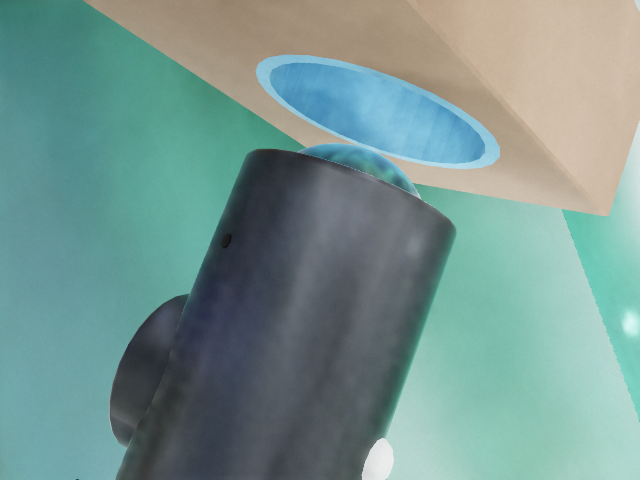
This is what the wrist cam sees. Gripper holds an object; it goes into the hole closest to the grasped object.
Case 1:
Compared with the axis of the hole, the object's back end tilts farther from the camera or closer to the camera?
Closer
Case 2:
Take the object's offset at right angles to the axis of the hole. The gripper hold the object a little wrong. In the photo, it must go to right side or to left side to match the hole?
Left side
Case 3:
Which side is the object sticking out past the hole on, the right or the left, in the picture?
right
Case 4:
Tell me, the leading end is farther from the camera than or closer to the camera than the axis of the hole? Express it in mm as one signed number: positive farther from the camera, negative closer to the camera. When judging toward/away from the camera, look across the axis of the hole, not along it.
-11.0
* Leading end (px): (367, 152)
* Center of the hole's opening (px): (375, 118)
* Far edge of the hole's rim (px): (365, 144)
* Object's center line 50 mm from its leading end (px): (285, 367)
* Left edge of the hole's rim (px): (269, 79)
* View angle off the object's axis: 74°
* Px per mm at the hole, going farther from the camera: 1.2
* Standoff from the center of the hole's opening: 11.4 mm
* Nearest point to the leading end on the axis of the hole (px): (359, 161)
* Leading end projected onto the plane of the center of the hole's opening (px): (384, 106)
